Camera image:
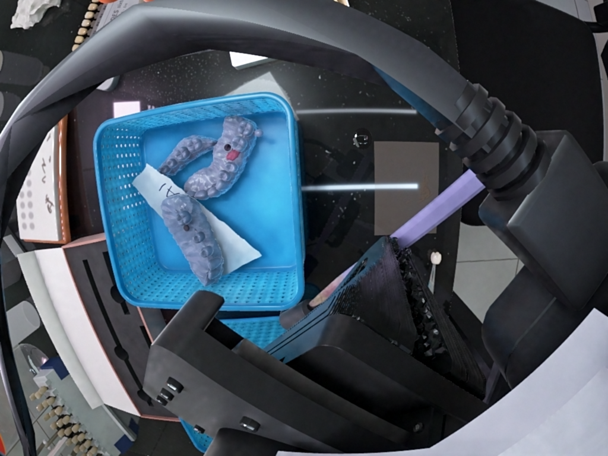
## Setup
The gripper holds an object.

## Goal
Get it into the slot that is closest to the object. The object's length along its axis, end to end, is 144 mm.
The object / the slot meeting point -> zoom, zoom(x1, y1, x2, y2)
zoom(270, 250, 370, 350)
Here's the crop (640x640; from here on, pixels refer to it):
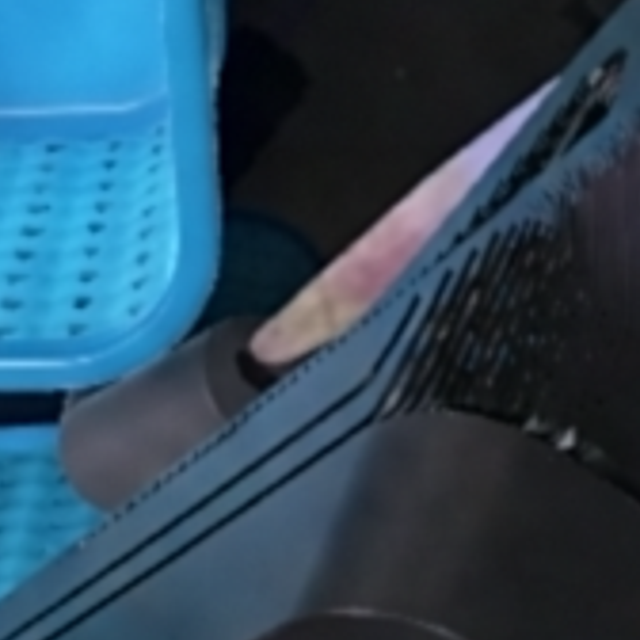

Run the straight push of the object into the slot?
No. Tilt the object's tail end 3.4 degrees toward the bottom of the picture and 7.1 degrees further from the camera, pivoting on its leading end. Move the object 2.2 mm toward the bottom of the picture and 0.8 mm nearer to the camera. Then slide it straight in.
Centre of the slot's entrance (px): (261, 379)
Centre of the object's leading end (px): (259, 356)
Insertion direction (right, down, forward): [-0.55, 0.49, 0.67]
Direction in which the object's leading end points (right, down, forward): [-0.44, 0.51, 0.74]

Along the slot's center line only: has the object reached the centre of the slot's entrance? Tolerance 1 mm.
Yes
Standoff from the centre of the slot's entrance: 0.5 mm
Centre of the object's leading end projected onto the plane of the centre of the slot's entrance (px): (257, 358)
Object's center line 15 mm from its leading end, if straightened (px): (347, 309)
